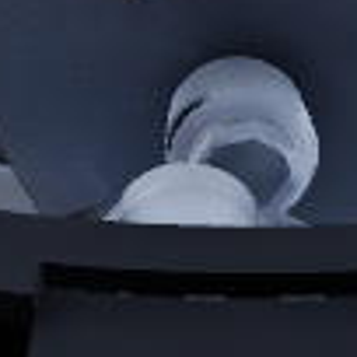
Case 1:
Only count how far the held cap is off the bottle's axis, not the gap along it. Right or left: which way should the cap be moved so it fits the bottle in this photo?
right
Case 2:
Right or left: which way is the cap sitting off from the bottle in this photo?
left
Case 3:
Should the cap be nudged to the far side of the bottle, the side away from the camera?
No
